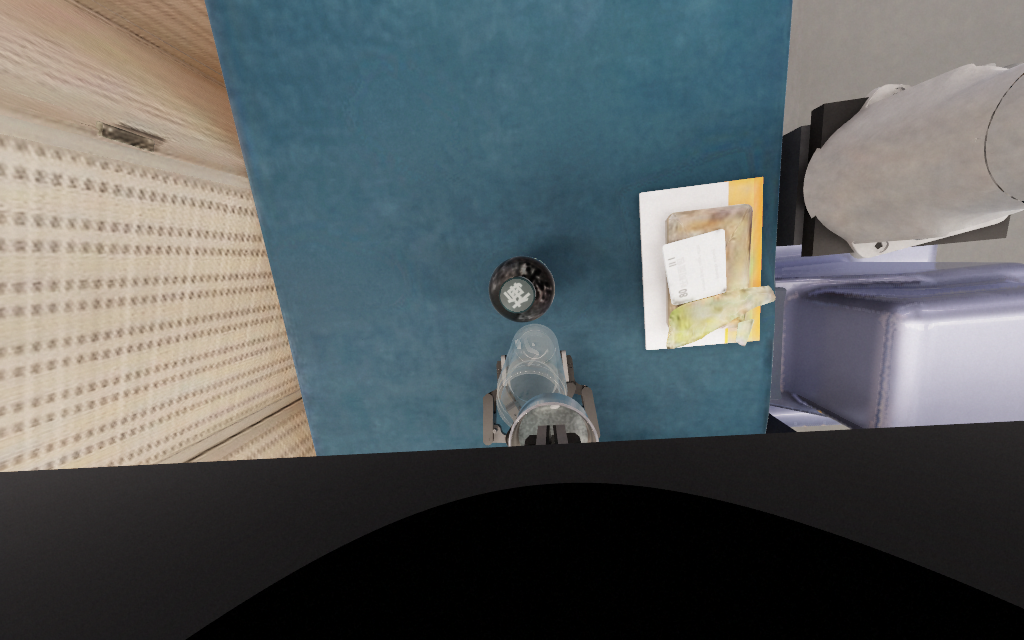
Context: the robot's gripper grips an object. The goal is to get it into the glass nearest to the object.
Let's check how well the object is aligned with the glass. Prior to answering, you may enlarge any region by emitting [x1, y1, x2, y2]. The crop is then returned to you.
[430, 270, 660, 500]
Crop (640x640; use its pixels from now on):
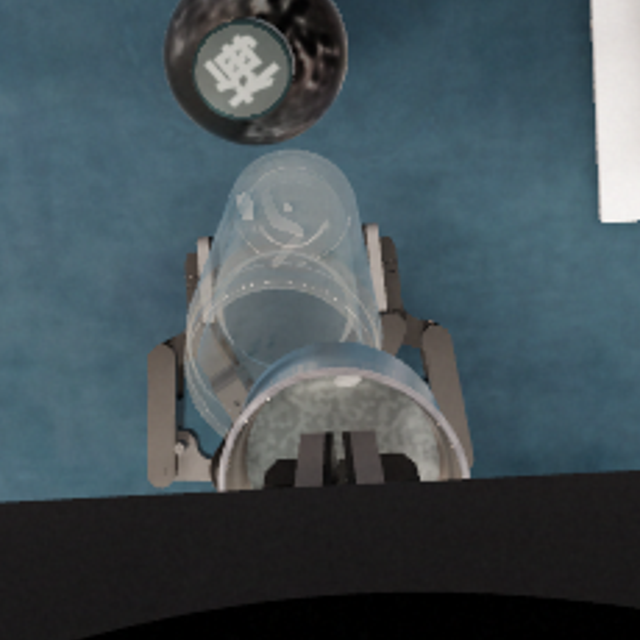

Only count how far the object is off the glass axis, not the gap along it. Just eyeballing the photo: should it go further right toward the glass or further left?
It should go further left.

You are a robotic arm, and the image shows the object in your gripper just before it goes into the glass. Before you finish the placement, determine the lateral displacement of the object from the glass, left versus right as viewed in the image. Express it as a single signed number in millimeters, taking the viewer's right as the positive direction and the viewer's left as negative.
+16.1 mm

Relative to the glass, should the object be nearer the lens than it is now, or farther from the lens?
Farther

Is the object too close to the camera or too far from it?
Too close

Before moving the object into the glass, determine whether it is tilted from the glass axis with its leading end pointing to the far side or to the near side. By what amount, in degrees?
6.0° to the far side

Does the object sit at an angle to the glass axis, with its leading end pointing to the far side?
Yes
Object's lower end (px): (340, 442)
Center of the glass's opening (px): (280, 369)
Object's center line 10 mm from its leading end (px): (341, 463)
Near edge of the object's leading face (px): (342, 340)
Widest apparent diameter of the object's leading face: 212 px
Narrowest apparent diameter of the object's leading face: 199 px
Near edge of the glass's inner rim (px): (281, 288)
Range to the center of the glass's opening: 27.5 cm
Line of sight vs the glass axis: 26.5°
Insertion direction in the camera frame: [0.10, -0.19, 0.98]
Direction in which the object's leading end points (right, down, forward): [0.11, -0.09, 0.99]
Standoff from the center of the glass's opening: 70.6 mm
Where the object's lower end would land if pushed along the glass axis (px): (333, 318)
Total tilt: 6.1°
